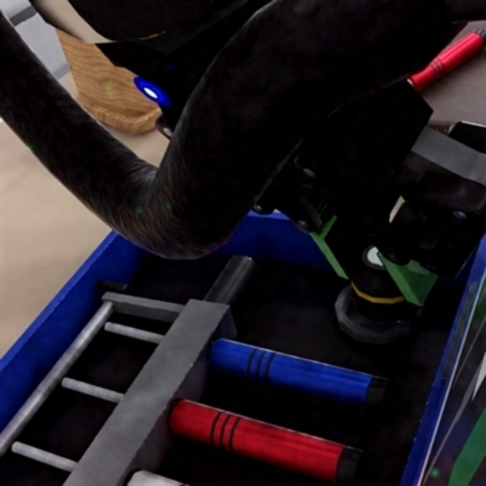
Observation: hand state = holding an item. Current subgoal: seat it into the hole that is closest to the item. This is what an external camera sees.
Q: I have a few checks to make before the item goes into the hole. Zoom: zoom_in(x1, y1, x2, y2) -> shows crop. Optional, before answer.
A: zoom_in(296, 200, 486, 390)
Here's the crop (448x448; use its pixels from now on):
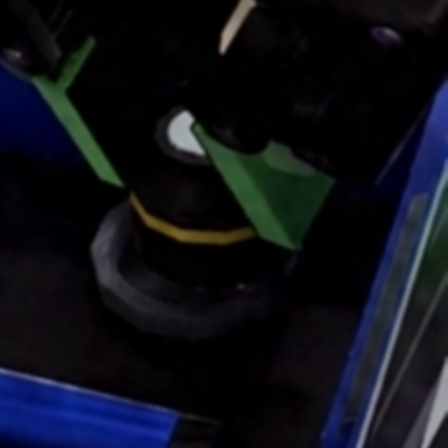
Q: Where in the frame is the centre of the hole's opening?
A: (195,243)
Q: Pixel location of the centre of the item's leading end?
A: (215,242)
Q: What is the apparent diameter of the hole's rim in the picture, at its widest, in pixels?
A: 172 px
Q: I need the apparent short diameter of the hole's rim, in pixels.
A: 116 px
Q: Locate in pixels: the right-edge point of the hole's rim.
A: (282,233)
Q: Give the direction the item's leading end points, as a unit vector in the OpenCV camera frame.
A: [0.13, 0.83, 0.55]
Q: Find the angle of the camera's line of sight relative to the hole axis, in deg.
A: 46.9°
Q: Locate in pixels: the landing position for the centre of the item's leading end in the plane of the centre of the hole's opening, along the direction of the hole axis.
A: (217,263)
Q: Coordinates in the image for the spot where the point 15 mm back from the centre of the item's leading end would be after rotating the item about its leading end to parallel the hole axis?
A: (207,180)
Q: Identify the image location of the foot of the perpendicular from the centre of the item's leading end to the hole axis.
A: (192,222)
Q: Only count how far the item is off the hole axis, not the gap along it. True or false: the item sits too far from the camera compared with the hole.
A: False
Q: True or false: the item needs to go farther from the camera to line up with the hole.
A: True
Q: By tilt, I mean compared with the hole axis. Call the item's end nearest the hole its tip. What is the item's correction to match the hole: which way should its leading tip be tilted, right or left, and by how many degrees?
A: Right, 3.9 degrees
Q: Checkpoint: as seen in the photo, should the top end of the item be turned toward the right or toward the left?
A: left
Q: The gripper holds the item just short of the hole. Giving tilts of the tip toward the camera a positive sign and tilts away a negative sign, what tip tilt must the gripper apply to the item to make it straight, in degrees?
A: -4.3°
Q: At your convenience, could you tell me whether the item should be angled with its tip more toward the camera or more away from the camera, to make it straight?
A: Away
